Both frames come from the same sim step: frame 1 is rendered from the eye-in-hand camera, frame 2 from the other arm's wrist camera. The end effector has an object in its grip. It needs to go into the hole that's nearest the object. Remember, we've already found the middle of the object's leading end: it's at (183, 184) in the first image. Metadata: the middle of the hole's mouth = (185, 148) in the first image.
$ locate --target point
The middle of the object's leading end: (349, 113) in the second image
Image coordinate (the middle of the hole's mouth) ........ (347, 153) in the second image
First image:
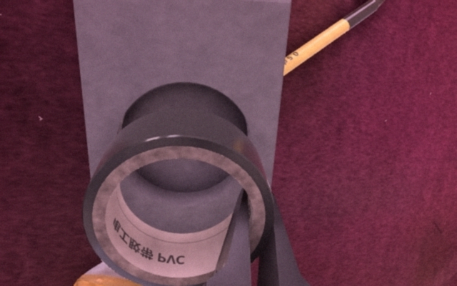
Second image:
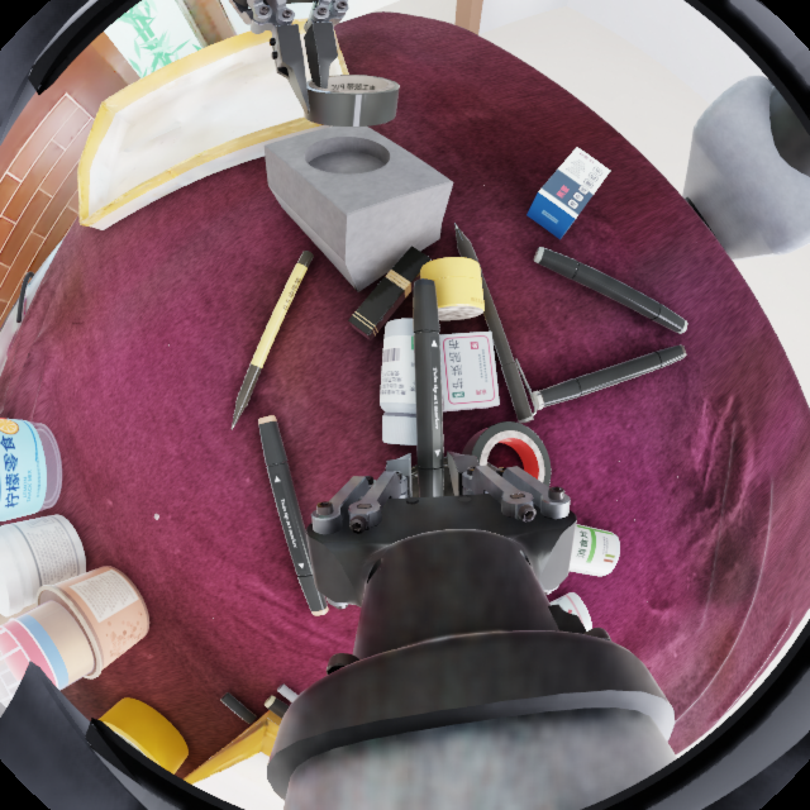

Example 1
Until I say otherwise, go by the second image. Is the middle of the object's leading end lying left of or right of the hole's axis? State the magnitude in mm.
Left, 0.1 mm
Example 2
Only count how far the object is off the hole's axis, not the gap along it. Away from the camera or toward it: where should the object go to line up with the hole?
Toward it
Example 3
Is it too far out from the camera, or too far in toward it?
Too far out from the camera, 0.8 mm.
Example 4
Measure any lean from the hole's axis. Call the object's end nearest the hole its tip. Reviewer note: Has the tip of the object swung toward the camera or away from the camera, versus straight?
The tip has swung 3.5° toward the camera.
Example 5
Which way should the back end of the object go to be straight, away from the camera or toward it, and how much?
Toward the camera, 3.5 degrees.
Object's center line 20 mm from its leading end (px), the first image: (181, 219)
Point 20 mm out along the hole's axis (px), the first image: (184, 169)
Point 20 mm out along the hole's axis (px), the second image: (348, 128)
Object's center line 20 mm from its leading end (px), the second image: (351, 85)
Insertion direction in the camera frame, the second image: [-0.15, 0.40, 0.90]
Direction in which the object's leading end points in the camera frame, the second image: [-0.12, 0.46, 0.88]
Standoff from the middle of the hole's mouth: 30.6 mm
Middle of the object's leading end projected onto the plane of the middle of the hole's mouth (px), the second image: (347, 153)
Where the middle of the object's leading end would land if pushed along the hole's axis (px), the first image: (184, 150)
